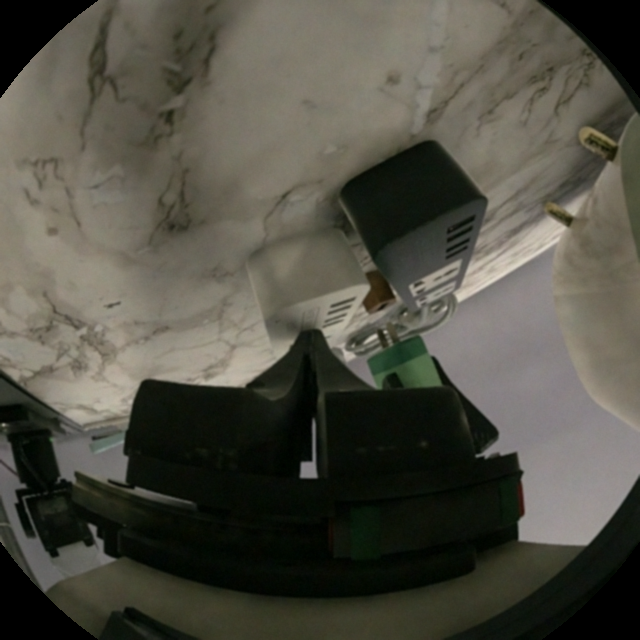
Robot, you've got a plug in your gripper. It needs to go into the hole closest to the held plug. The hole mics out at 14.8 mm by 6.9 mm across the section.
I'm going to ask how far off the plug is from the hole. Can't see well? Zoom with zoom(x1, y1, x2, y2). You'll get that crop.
zoom(330, 280, 450, 400)
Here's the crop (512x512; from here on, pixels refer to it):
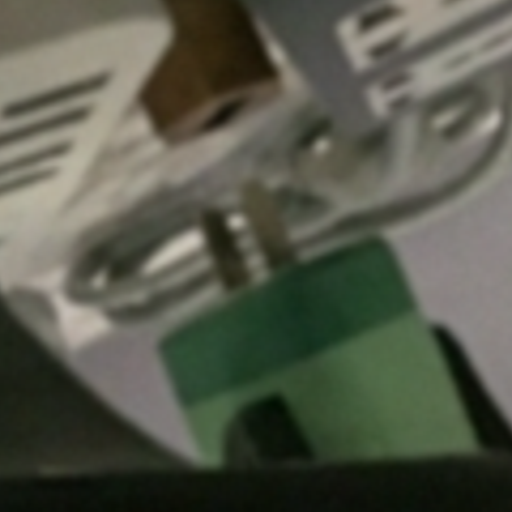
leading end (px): (226, 195)
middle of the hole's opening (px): (223, 114)
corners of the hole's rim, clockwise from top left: (222, 103), (257, 92), (224, 125), (191, 136)
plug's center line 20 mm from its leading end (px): (273, 306)
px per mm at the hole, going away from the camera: 1.3
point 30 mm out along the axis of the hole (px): (296, 276)
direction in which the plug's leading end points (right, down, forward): [-0.35, -0.90, 0.26]
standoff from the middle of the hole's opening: 13 mm
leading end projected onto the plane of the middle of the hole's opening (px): (194, 125)
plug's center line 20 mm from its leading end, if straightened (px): (274, 306)

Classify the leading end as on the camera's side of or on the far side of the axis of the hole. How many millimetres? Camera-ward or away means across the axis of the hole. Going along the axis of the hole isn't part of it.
Unclear from this view: probably between 7 mm to the camera's side and 8 mm to the far side. A closer look or another angle would help.

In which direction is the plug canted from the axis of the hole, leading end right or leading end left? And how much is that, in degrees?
right, 1 deg

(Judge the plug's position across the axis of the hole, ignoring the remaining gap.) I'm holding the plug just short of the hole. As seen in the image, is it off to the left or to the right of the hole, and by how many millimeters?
To the left, 5 mm

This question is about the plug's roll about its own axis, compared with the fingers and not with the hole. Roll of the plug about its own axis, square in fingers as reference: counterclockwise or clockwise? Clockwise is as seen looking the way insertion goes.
clockwise

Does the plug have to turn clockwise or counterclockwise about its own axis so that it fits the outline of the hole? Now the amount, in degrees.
counterclockwise, 13 deg
